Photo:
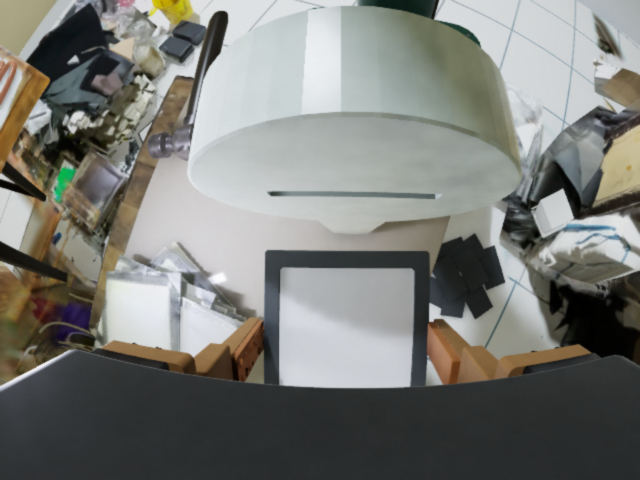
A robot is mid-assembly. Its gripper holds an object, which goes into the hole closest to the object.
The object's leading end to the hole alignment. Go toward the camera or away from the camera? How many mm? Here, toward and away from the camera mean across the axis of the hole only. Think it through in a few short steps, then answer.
Leading end at (347, 250), hole at (354, 194)
Gap along the axis ≈ 23.3 mm
Pushed straight in, it lands at (348, 194)
Its miss has a component of 0.3 px away from the camera
Scale that way ≈ 0.63 px/mm
Offset = 0.3 / 0.63 = 0.5 mm
So: toward, 0.5 mm
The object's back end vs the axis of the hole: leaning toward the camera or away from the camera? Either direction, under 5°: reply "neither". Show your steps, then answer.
Leading end at (347, 250)
50 mm back along its center line: (345, 372)
If it were straight, that would be at (343, 372)
The difference has a component of 0.1 px toward the camera
At about 0.71 px/mm, that's 0.1 / 0.71 = 0.1 mm
Its back end leans asin(0.1 / 50) = 0° that way
So: neither
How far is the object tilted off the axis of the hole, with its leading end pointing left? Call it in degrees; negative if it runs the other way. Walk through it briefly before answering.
Leading end at (347, 250)
50 mm back along its center line: (345, 372)
If it were straight, that would be at (343, 372)
The difference has a component of 1.7 px right
At about 2.46 px/mm, that's 1.7 / 2.46 = 0.7 mm
Its back end leans asin(0.7 / 50) = 1° that way, so its leading end points left
So: 1
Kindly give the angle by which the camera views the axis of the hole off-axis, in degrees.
75°
